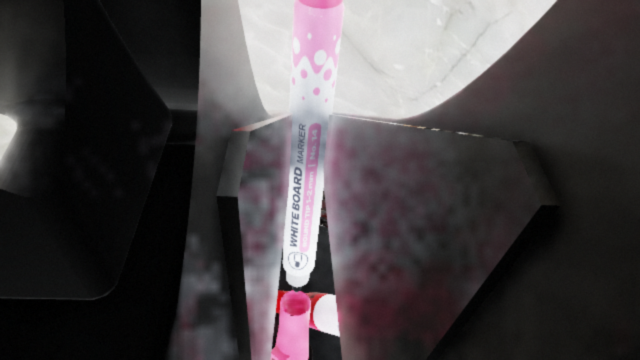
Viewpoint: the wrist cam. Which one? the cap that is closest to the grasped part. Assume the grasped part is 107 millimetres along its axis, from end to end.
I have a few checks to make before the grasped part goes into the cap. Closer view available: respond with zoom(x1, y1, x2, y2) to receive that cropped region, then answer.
zoom(240, 240, 350, 350)
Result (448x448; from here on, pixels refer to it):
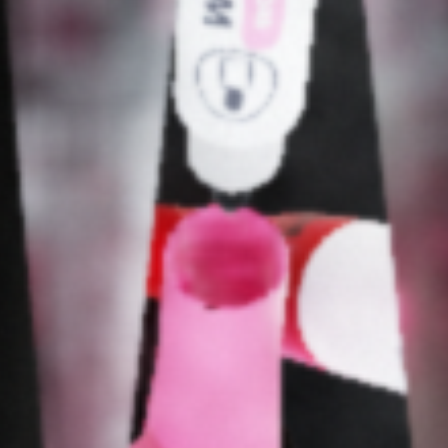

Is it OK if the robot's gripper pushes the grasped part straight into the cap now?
Yes. It's lined up and straight, so guide it straight in.
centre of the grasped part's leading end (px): (229, 209)
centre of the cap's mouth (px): (226, 256)
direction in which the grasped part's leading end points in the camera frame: [-0.08, 0.73, 0.68]
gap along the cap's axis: 6.9 mm
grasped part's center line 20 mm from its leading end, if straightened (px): (241, 56)
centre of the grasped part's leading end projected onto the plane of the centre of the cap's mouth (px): (226, 255)
